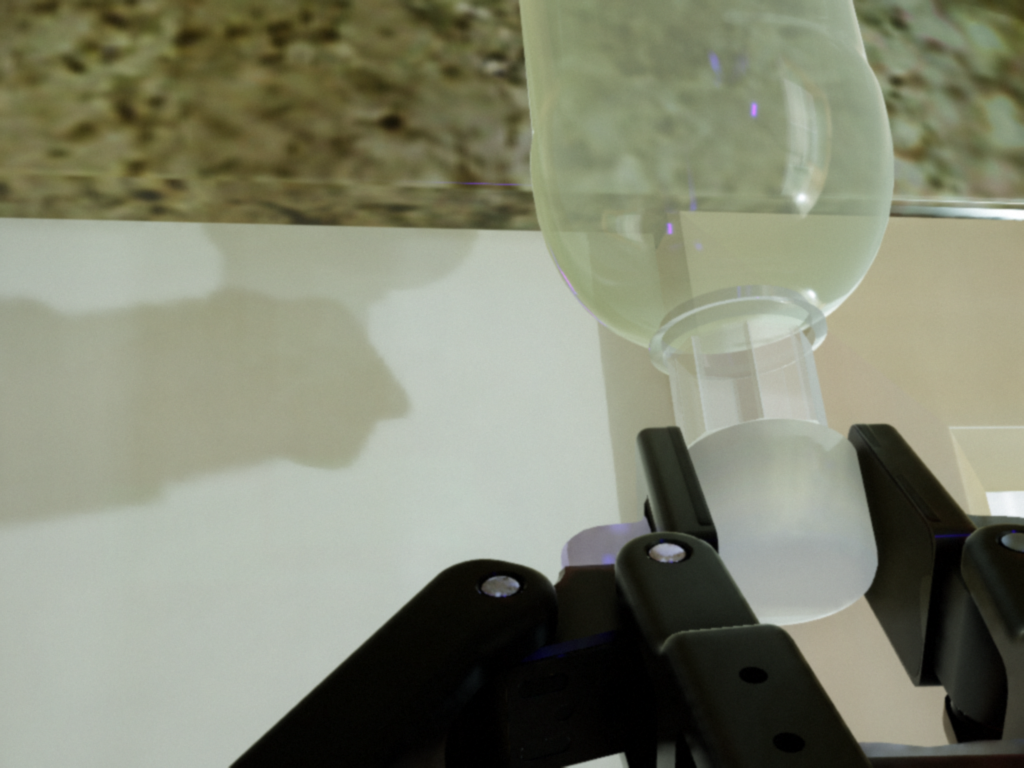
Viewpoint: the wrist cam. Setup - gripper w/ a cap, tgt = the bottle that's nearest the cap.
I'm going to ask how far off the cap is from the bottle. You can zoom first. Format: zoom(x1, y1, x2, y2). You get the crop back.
zoom(640, 400, 950, 710)
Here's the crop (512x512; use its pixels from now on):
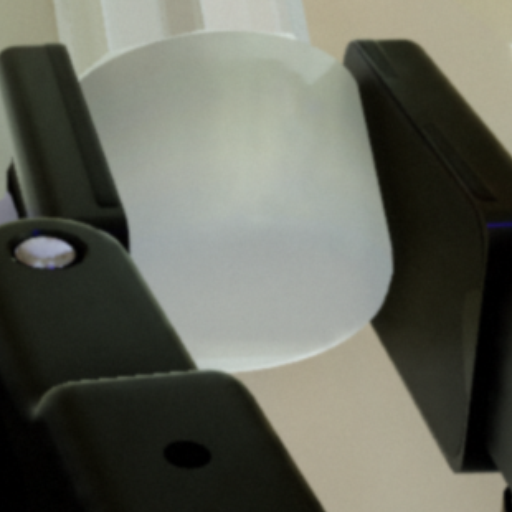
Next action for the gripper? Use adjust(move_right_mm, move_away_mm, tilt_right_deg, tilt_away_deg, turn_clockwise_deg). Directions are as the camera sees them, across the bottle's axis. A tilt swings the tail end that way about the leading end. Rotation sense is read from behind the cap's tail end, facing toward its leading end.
adjust(-0.6, 0.0, 1, 16, 0)
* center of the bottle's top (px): (189, 74)
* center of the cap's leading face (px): (204, 121)
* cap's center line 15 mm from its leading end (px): (227, 265)
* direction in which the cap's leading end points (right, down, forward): [0.01, -0.78, 0.63]
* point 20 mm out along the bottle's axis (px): (226, 286)
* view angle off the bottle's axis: 70.9 degrees
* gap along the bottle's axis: 4.7 mm
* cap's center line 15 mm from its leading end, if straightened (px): (232, 281)
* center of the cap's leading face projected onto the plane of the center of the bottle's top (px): (196, 73)
